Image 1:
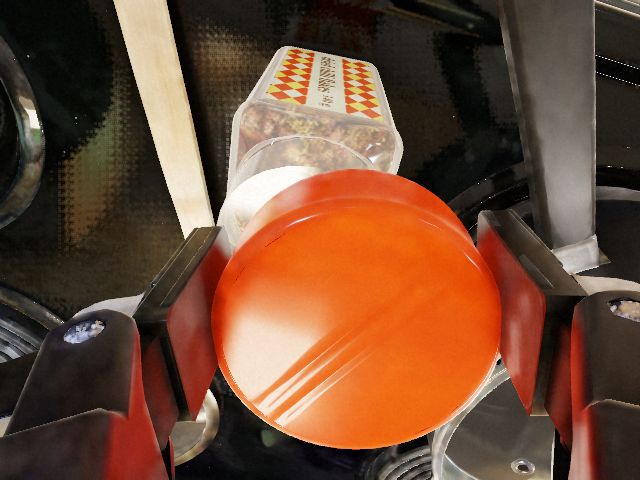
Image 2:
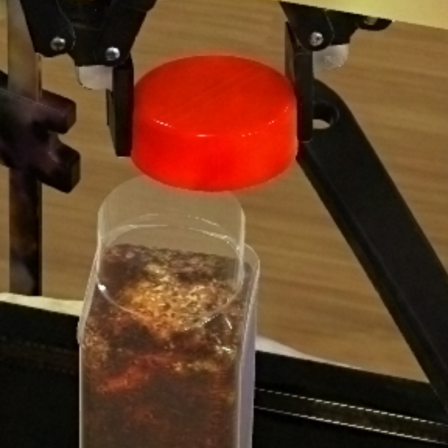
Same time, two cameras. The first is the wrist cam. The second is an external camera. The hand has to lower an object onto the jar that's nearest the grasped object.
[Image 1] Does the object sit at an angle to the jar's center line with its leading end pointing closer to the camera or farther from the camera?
farther
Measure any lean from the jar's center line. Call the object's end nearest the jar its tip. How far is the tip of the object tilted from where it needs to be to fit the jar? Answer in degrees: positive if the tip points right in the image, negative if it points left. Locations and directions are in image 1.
+2°
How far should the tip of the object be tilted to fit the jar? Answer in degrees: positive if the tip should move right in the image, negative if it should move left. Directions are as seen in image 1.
-2°
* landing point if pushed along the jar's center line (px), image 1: [349, 227]
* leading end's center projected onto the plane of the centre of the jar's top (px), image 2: [210, 208]
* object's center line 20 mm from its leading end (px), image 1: [354, 337]
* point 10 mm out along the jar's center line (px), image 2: [172, 200]
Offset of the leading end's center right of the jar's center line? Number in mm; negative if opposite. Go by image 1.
13.5
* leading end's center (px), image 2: [213, 148]
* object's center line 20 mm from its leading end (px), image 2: [213, 97]
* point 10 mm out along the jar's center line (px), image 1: [299, 266]
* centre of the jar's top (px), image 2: [171, 221]
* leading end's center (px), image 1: [352, 289]
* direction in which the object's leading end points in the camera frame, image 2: [0.02, 0.86, 0.51]
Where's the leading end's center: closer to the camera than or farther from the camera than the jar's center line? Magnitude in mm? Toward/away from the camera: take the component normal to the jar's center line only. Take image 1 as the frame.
closer, 7.0 mm
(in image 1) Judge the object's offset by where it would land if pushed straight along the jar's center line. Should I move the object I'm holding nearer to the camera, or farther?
I should move it farther.
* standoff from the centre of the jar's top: 27.8 mm
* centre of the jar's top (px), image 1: [301, 246]
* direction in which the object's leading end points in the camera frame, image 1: [0.05, -0.36, 0.93]
